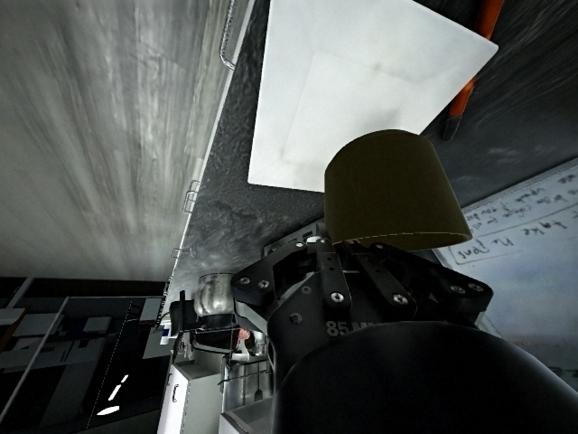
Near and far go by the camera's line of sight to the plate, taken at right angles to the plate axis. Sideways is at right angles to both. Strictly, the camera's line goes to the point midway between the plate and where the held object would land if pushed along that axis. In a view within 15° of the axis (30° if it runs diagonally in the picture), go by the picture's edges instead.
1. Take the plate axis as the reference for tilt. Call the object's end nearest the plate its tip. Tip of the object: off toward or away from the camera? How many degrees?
Toward, 8°
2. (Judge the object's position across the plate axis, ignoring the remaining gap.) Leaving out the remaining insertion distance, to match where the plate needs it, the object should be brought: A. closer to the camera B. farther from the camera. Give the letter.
A
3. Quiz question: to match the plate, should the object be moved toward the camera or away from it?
Toward it
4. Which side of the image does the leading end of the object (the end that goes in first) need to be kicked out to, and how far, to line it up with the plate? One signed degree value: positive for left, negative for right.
13°
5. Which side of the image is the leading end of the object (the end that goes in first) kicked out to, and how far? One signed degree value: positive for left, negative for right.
-13°
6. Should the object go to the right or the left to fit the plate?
It should go to the left.
